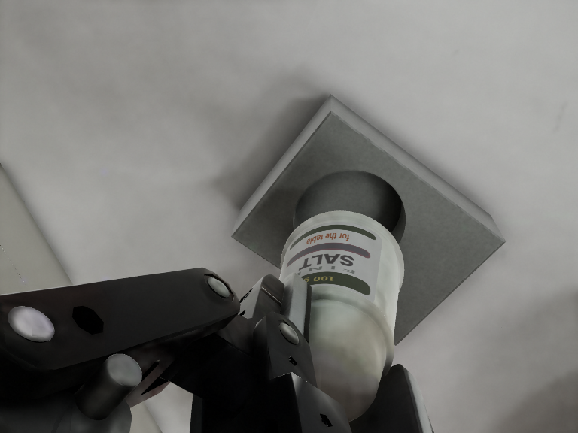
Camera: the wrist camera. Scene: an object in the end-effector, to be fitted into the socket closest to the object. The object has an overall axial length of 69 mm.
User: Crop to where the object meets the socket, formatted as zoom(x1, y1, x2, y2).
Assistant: zoom(140, 80, 470, 410)
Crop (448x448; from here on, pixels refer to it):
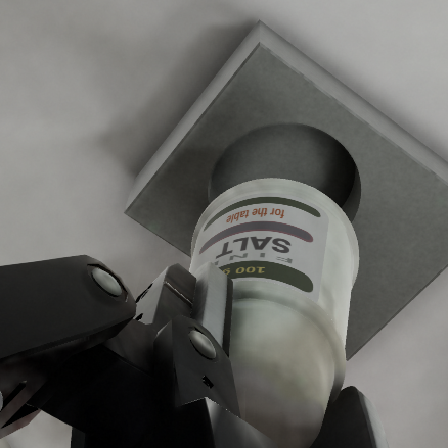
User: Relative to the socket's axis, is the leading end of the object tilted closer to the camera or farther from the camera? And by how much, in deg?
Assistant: 1.9 deg farther
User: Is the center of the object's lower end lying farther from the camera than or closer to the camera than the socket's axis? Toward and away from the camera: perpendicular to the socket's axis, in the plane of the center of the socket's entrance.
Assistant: farther
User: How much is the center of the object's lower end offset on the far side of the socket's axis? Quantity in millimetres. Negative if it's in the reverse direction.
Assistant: 4.1
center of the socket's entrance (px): (284, 193)
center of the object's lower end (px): (274, 252)
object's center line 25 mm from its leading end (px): (266, 302)
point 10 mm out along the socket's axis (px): (285, 209)
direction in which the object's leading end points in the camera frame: [0.16, -0.41, 0.90]
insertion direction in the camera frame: [0.06, -0.43, 0.90]
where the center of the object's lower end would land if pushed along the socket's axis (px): (273, 206)
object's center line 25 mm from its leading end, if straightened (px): (276, 304)
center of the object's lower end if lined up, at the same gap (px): (286, 238)
